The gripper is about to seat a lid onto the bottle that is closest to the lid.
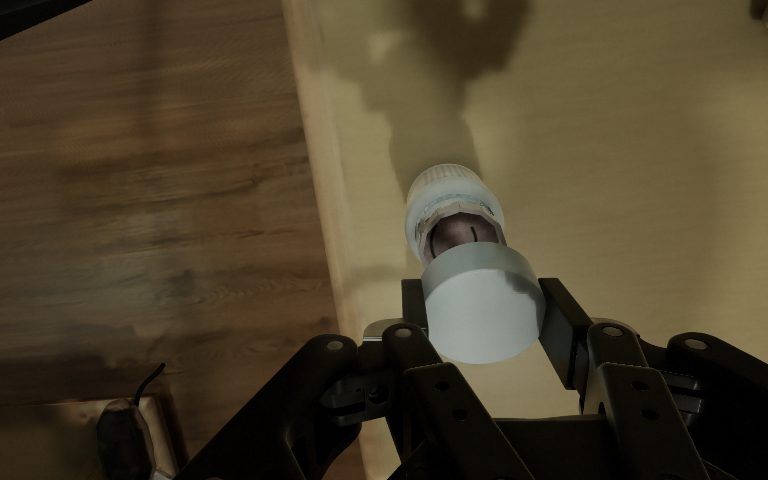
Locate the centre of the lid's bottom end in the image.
(476, 290)
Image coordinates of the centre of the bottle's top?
(462, 249)
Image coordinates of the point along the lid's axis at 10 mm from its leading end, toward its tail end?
(480, 307)
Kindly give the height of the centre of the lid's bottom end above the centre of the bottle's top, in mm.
30 mm
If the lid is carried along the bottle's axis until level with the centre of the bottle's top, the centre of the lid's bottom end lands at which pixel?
(467, 263)
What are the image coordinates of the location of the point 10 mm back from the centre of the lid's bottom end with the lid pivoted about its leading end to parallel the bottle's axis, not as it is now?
(480, 301)
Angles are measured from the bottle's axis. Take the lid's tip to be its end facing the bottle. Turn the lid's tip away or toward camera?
away
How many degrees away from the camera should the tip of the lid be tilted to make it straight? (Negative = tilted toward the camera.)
15°
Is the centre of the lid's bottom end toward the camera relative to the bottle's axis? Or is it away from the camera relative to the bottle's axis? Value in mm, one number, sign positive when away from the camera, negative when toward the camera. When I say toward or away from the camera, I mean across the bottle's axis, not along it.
7
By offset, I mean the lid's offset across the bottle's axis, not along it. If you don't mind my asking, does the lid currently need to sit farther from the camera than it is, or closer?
closer
